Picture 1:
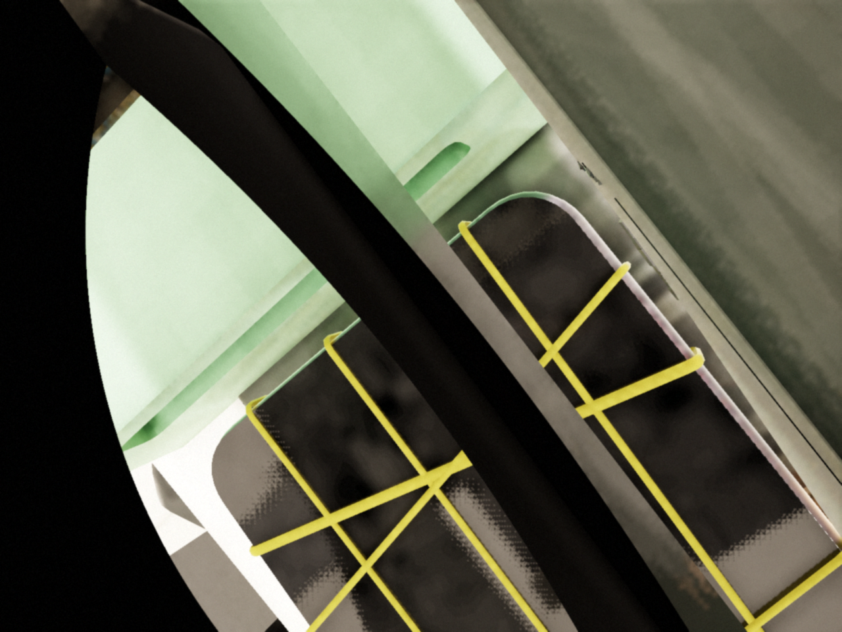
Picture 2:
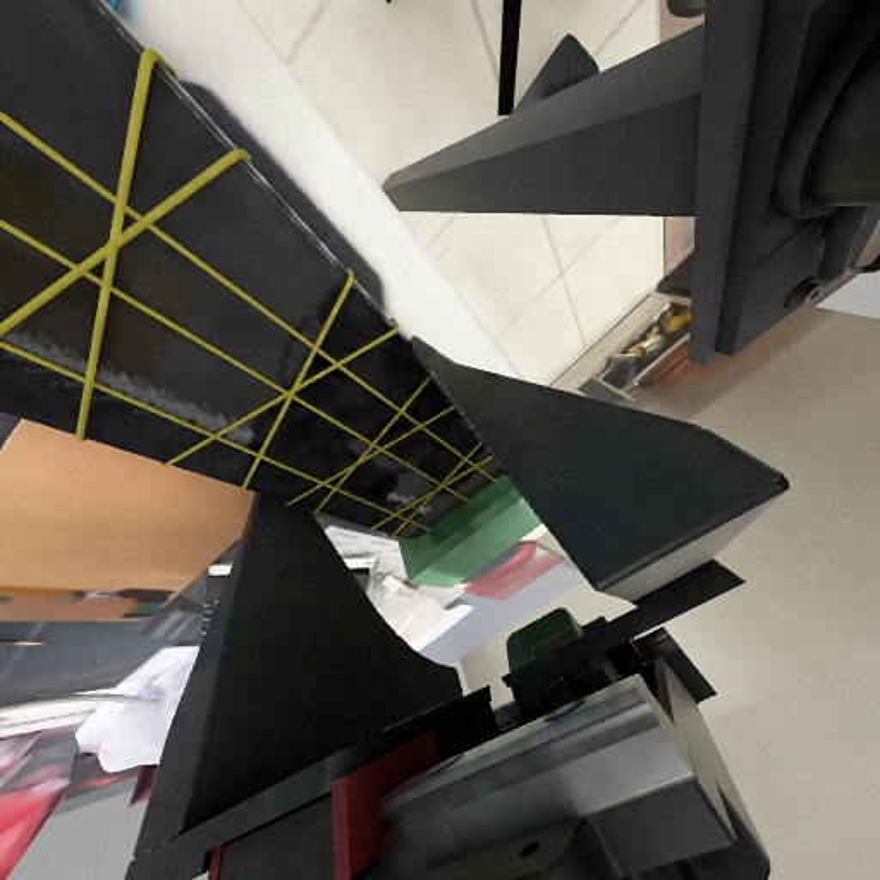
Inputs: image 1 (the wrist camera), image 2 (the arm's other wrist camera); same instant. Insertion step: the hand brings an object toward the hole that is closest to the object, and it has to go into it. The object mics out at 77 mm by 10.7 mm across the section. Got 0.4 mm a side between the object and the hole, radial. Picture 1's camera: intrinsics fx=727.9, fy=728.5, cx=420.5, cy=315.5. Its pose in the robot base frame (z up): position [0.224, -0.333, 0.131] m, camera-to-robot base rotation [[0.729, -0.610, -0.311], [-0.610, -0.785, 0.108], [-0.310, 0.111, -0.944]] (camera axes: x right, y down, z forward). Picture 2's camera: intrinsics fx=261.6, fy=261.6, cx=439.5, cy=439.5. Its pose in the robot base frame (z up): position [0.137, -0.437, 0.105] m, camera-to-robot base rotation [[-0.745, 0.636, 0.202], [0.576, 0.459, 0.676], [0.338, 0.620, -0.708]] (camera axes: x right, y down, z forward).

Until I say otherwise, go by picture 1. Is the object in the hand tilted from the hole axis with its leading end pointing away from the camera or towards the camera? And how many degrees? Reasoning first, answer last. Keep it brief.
Leading end at (351, 319)
30 mm back along its center line: (466, 472)
If it were straight, that would be at (467, 471)
The difference has a component of 0.1 px away from the camera
At about 0.67 px/mm, that's 0.1 / 0.67 = 0.1 mm
Its rear end leans asin(0.1 / 30) = 0° that way
Answer: 0°

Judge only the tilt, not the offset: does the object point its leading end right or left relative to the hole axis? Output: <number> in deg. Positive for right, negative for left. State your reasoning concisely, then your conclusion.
Leading end at (351, 319)
30 mm back along its center line: (466, 472)
If it were straight, that would be at (467, 471)
The difference has a component of 1.5 px left
At about 6.5 px/mm, that's 1.5 / 6.5 = 0.2 mm
Its rear end leans asin(0.2 / 30) = 0° that way
Answer: 0

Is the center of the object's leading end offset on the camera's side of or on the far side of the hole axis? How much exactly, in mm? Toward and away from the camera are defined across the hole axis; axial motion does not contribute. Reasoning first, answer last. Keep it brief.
Picture 1: leading end at (351, 319), hole at (281, 311)
Picture 2: leading end at (461, 500), hole at (480, 501)
Let g be the gap along the axis, d the offset away from picture 1's camera, and s the offset to the right in picture 1
s ≈ 8.0 mm
In picture 1 it looks 7.4 mm out along the axis: 0.97 g + 0.23 d - 0.01 s = 7.4
In picture 2 it looks 5.1 mm across the axis (down is positive): -0.76 d + 0.65 s = 5.1
Solving: g = 7.7 mm, d = 0.1 mm
Answer: Far side, 0.1 mm

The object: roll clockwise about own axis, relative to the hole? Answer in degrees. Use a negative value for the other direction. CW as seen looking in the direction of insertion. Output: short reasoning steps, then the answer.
Across its leading end, its midline runs from (222, 428) to (503, 189)
Matched to the hole, that would run from (223, 428) to (502, 189)
So it's rolled about 1° clockwise
Answer: +1
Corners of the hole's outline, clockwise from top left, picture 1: (110, 457), (453, 139), (474, 148), (154, 438)
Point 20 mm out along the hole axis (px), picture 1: (357, 412)
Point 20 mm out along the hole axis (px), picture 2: (462, 489)
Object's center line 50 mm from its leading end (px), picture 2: (402, 464)
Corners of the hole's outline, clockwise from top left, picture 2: (427, 531), (530, 451), (543, 466), (433, 548)
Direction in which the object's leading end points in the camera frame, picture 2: [0.57, 0.46, 0.68]
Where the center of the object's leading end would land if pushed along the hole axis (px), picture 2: (468, 504)
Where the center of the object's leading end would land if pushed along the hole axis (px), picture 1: (322, 281)

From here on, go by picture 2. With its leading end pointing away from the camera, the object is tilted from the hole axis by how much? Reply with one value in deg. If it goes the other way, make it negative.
0

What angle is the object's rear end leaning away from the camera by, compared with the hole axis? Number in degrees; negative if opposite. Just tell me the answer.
0

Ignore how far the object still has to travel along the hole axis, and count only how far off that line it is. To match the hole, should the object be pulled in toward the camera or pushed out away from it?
Pulled in

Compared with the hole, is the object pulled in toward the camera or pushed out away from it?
Pushed out
